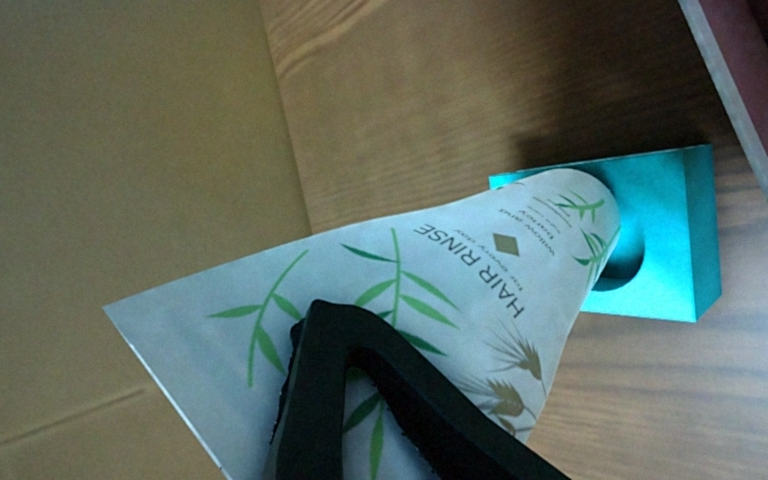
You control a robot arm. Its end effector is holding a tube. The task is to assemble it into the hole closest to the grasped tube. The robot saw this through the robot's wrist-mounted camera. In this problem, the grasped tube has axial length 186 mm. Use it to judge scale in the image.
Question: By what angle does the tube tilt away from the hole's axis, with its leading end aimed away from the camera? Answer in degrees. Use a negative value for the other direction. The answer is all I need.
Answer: 9
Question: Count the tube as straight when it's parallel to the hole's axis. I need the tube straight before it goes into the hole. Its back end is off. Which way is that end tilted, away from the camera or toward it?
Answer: Toward the camera.
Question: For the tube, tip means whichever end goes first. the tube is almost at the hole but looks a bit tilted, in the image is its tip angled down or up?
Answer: its tip is angled up.
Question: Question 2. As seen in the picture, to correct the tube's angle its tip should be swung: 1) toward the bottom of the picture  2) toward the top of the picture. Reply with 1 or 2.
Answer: 1
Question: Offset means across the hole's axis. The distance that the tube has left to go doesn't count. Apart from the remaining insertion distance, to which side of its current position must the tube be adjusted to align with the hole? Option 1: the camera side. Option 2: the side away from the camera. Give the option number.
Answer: 1
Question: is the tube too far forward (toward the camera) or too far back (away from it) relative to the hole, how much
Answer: too far back, 2.7 mm
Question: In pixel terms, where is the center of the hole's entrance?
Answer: [586, 239]
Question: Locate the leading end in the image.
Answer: [563, 221]
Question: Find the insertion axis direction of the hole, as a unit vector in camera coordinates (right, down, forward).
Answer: [0.73, -0.19, 0.65]
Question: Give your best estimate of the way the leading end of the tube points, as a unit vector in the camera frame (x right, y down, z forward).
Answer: [0.59, -0.24, 0.77]
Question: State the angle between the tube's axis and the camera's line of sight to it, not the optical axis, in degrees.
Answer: 20
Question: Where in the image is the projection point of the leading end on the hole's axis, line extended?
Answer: [579, 242]
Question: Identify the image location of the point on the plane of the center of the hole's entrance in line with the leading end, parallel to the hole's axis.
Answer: [571, 218]
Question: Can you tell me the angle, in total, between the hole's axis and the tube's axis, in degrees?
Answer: 11
